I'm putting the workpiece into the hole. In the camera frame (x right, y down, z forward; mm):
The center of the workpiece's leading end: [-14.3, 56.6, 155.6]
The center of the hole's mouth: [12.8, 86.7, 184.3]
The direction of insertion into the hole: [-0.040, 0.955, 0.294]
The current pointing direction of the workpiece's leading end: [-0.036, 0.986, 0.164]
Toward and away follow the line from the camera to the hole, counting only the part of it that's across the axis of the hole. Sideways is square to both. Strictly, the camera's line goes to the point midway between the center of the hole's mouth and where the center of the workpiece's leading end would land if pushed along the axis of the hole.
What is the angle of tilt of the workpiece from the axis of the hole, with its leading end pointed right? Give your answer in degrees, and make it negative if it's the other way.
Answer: 0.4

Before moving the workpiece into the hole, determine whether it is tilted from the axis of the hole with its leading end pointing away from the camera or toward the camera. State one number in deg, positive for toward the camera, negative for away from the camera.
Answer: 7.7

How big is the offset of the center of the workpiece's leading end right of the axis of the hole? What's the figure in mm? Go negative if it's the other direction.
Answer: -28.1

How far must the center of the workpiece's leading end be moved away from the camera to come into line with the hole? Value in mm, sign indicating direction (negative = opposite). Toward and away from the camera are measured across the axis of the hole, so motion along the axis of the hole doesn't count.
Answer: 19.4
